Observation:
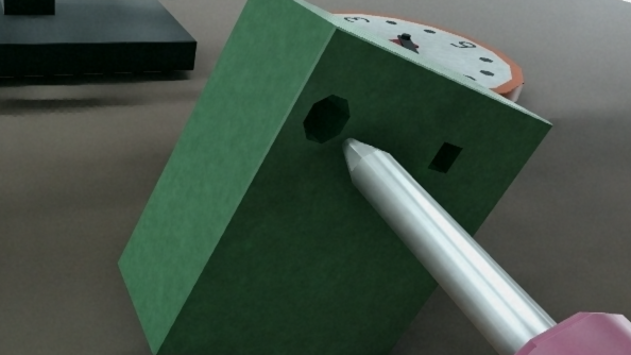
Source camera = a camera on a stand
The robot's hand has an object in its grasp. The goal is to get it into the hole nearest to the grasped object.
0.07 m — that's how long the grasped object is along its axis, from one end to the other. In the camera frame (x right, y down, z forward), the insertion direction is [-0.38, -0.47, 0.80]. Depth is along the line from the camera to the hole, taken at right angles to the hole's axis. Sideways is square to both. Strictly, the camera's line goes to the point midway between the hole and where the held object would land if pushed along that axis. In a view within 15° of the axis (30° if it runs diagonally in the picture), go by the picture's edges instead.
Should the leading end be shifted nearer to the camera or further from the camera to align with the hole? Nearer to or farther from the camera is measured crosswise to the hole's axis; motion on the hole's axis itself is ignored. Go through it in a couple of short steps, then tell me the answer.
Leading end at [347, 142], hole at [326, 119]
Gap along the axis ≈ 1.2 mm
Pushed straight in, it lands at [343, 139]
Its miss has a component of 25.3 px further from the camera
Scale that way ≈ 4.07 px/mm
Offset = 25.3 / 4.07 = 6.2 mm
Final answer: nearer

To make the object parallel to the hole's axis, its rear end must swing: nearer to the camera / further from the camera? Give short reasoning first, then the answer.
Leading end at [347, 142]
30 mm back along its center line: [470, 276]
If it were straight, that would be at [480, 257]
The difference has a component of 8.2 px further from the camera
At about 3.73 px/mm, that's 8.2 / 3.73 = 2.2 mm
Its rear end leans asin(2.2 / 30) = 4° that way, so its leading end points nearer to the camera
Final answer: nearer

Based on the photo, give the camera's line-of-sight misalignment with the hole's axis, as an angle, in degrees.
46°

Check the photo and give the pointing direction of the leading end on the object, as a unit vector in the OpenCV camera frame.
[-0.37, -0.57, 0.73]
